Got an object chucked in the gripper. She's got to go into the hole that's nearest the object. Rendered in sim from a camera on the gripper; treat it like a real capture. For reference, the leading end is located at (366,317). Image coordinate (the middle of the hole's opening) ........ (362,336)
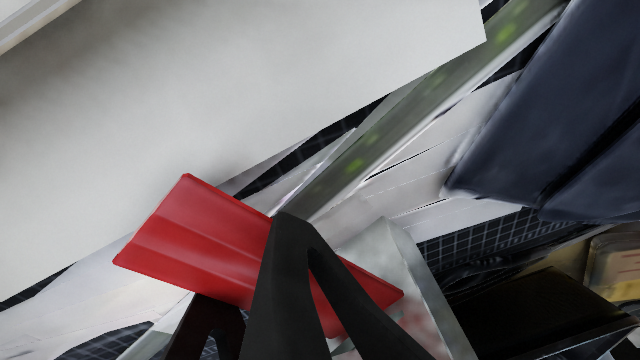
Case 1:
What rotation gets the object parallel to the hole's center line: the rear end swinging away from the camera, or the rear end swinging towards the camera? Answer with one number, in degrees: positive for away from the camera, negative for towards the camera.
-4.6

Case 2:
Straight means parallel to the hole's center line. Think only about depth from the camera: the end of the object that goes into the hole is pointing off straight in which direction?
Toward the camera

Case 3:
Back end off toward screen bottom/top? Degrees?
Toward screen top, 5.0°

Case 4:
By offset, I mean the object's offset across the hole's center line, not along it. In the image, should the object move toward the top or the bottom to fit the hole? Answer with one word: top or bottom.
bottom

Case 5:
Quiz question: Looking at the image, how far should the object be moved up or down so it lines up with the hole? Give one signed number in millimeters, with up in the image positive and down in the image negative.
-7.7 mm
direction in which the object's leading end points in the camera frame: [0.72, 0.50, 0.49]
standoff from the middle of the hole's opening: 1.0 mm
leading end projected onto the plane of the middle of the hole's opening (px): (367,317)
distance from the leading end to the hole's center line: 7.8 mm
